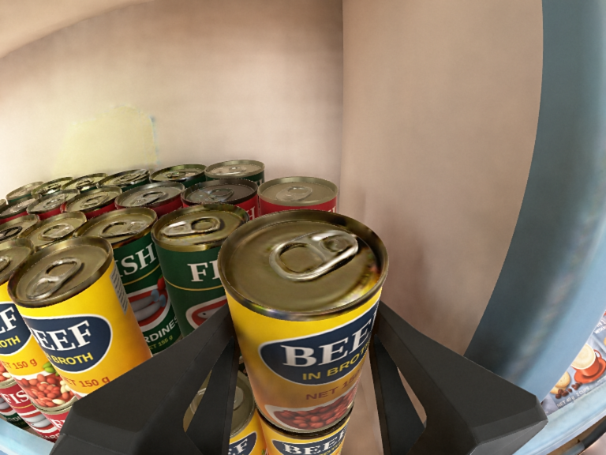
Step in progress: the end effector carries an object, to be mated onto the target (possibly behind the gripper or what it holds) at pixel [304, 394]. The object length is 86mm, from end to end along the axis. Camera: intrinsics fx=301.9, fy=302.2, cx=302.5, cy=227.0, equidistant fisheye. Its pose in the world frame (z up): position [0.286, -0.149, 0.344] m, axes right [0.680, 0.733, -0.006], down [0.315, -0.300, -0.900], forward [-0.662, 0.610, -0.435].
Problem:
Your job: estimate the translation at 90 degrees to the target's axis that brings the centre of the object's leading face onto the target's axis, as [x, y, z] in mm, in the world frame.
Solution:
[-0.2, 0.1, 0.0]

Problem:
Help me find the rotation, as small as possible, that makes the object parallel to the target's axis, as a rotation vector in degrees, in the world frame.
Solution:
[-4, -4, 0]

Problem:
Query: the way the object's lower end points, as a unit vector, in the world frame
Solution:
[-0.08, 0.08, -0.99]

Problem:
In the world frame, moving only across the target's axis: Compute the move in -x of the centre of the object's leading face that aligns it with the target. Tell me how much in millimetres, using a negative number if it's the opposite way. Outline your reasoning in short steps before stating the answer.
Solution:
Move right ≈ -0.1 mm, along [0.68, 0.73, 0.00]
Move away from the camera ≈ 0.2 mm, along [-0.73, 0.68, 0.00]
x: -0.1 × 0.68 + 0.2 × -0.73 = -0.2 mm
Answer: 0.2

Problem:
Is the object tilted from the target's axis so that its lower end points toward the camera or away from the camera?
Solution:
Away

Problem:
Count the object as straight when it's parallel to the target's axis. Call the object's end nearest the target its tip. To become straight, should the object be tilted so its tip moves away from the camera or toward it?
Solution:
It should be tilted so its tip moves toward the camera.
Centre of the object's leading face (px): (304, 386)
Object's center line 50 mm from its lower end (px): (303, 325)
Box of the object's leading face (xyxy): [252, 345, 356, 433]
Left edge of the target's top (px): (254, 392)
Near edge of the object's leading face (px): (304, 433)
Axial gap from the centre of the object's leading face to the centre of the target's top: 8.3 mm
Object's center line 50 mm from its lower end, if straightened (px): (304, 315)
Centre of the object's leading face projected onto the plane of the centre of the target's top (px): (304, 394)
